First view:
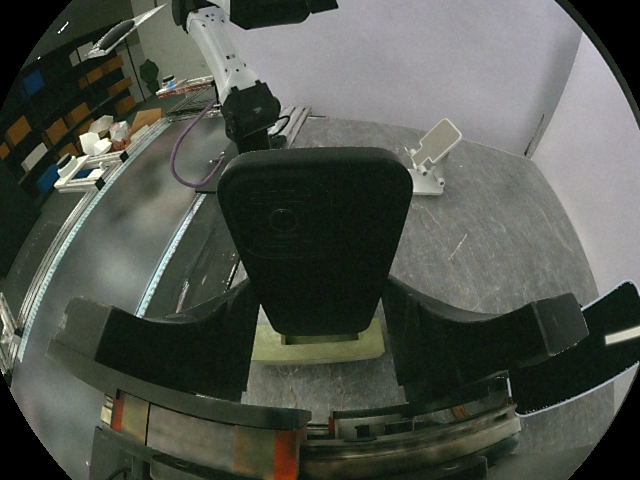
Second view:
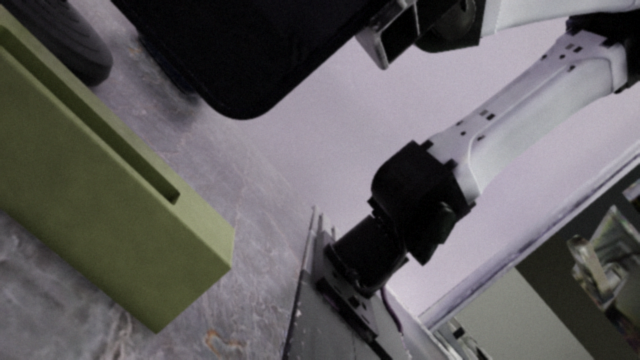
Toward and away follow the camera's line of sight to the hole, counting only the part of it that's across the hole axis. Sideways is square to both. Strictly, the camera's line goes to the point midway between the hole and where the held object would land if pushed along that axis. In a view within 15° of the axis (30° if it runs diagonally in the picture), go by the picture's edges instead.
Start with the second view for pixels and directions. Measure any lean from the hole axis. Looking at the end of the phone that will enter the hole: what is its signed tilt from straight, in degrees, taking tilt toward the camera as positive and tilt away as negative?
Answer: -7°
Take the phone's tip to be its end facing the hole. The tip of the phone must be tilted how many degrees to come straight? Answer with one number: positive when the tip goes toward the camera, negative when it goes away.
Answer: +7°
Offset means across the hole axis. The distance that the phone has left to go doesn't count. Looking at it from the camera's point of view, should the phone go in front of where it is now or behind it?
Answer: front
